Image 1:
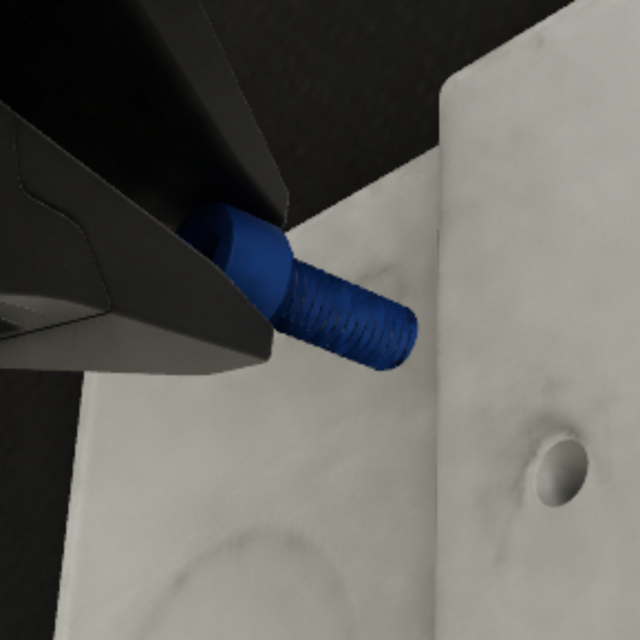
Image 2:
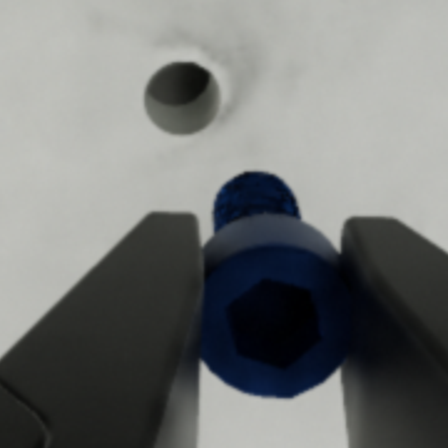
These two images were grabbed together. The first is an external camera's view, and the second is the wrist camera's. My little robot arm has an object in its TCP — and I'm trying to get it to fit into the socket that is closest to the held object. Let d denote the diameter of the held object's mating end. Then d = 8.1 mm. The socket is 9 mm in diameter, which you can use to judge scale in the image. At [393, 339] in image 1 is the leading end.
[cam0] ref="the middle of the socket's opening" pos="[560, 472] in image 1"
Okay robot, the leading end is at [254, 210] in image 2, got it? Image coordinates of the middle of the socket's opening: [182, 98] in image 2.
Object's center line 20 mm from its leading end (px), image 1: [256, 282]
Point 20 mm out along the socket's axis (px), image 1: [452, 421]
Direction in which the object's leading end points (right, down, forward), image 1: [0.66, 0.26, 0.70]
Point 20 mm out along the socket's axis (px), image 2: [194, 145]
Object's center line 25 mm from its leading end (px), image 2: [271, 308]
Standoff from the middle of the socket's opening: 33.2 mm
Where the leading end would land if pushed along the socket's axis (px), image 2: [222, 120]
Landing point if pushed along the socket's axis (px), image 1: [578, 434]

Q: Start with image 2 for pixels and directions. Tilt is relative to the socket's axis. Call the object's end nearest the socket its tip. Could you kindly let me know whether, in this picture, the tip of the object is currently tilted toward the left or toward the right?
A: The tip is tilted toward the right.

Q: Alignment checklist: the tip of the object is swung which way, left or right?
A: right

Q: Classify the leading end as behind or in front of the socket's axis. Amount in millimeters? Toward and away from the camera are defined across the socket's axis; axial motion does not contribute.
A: Behind, 4.0 mm

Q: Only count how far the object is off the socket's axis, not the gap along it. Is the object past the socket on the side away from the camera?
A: Yes

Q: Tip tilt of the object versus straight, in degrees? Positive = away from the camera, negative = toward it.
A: +2°

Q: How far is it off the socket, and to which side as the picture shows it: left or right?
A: 3.8 mm to the right

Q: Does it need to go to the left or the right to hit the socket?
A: left

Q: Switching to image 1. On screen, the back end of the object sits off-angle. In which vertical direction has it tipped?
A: Down

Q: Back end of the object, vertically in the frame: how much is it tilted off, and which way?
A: 4°, down
